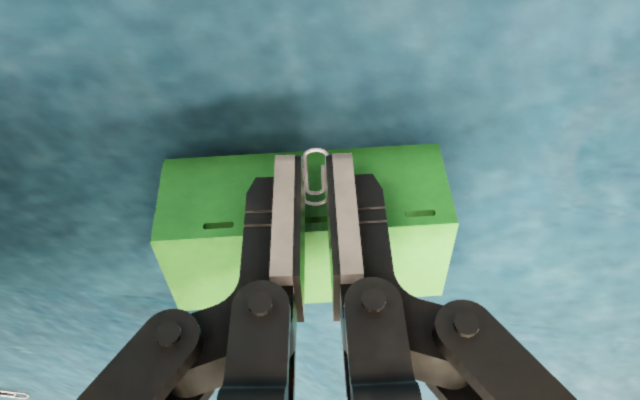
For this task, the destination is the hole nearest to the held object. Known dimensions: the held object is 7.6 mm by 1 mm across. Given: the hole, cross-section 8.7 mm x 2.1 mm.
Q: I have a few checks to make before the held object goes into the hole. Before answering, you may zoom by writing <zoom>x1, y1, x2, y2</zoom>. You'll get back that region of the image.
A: <zoom>240, 120, 370, 250</zoom>
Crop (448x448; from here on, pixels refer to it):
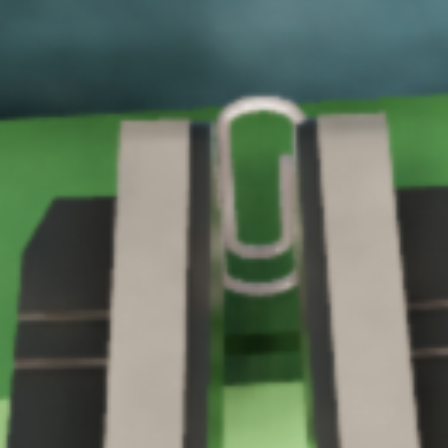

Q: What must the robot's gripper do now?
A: Swing the held object's rear end 11° farther from the camera, pivoting on its leading end. Move the held object 0.7 mm right and 5.0 mm closer to the camera. Then guide it straight in.

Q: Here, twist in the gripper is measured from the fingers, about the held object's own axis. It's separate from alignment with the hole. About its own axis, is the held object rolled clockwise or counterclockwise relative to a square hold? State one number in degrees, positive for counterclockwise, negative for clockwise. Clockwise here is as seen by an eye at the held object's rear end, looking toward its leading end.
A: 1
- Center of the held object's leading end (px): [261, 291]
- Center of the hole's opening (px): [273, 342]
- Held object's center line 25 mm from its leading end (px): [254, 129]
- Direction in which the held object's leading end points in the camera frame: [0.02, 0.48, 0.88]
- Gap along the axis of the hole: 0.6 mm
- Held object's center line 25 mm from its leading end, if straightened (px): [249, 79]
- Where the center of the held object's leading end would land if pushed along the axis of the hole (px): [262, 296]
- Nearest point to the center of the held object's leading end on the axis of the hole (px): [273, 338]
